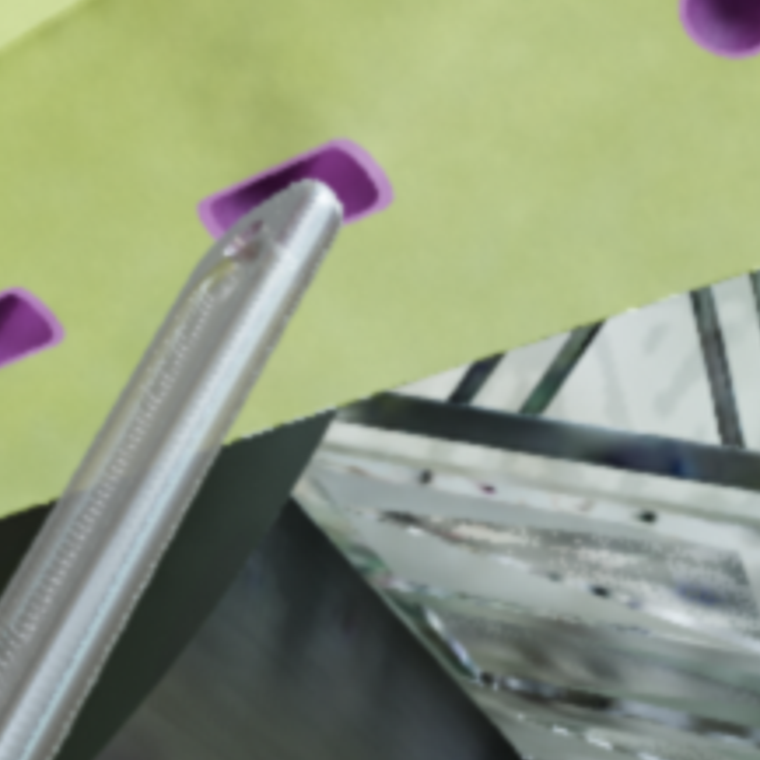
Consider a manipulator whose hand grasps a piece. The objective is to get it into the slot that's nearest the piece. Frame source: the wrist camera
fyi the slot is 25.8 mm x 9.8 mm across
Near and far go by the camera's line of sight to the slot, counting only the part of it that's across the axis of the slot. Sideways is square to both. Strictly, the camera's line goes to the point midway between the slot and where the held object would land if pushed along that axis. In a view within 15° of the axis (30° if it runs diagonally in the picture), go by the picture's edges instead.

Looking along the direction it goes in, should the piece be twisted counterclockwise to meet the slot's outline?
No.
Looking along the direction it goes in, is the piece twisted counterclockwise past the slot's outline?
Yes.
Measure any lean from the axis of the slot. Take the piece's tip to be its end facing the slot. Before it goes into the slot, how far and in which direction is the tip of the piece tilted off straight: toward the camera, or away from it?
10° away from the camera
